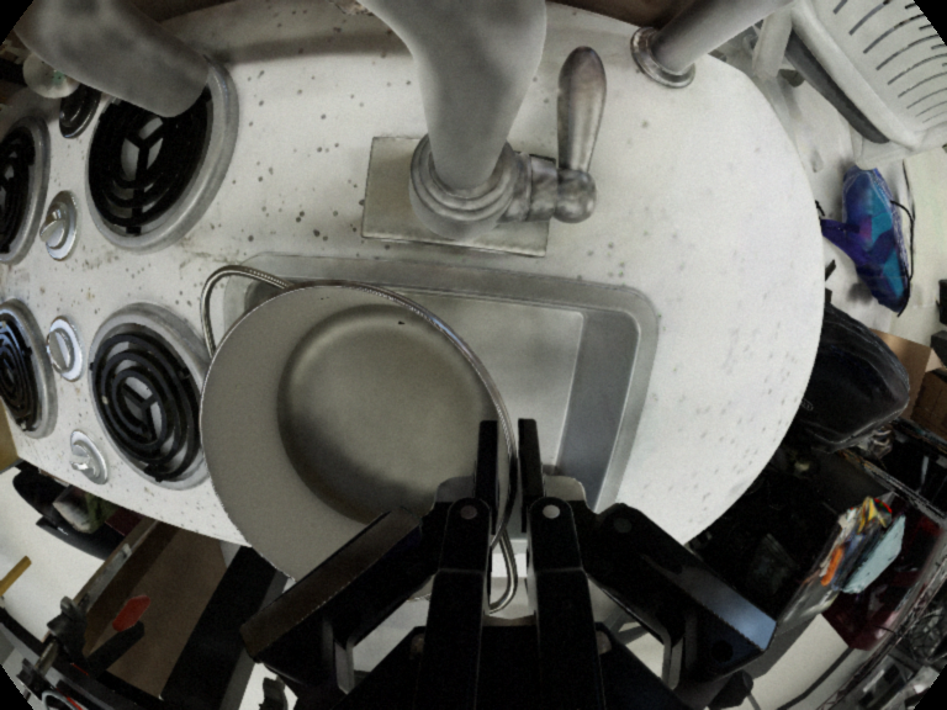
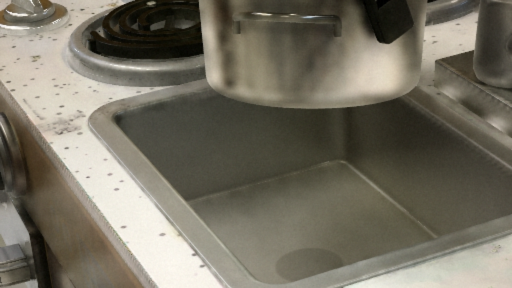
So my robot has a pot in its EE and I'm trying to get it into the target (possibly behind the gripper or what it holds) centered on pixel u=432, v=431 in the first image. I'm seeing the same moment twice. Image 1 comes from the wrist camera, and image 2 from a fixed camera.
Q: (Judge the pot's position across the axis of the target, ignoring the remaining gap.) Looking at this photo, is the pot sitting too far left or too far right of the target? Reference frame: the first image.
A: It's sitting too far left.
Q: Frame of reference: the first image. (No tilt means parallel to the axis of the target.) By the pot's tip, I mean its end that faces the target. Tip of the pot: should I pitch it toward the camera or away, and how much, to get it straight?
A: Toward, 7°
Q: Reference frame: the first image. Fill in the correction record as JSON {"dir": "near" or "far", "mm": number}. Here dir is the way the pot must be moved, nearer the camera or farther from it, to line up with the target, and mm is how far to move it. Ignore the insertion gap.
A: {"dir": "far", "mm": 11.2}
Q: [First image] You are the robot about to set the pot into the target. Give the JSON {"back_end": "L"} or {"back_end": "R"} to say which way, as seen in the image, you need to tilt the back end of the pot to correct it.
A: {"back_end": "R"}
